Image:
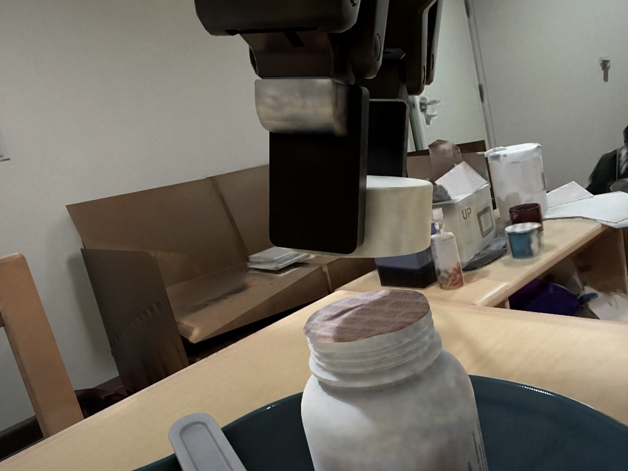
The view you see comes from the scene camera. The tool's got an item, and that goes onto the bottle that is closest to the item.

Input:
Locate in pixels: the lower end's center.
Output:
(349, 240)

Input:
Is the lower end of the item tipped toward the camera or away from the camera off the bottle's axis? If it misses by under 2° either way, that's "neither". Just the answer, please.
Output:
neither

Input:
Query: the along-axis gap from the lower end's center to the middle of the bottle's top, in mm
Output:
22 mm

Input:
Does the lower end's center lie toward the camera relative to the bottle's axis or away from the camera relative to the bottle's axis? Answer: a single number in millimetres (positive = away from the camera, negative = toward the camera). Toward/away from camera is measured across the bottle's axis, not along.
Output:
0

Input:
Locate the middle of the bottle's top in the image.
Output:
(366, 312)

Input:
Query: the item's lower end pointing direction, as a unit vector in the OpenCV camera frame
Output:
[-0.02, 0.98, 0.18]

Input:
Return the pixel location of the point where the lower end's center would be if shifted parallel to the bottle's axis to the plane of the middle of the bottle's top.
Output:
(365, 312)

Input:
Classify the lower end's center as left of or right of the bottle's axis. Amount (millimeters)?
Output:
0 mm

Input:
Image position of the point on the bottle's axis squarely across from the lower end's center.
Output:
(350, 240)
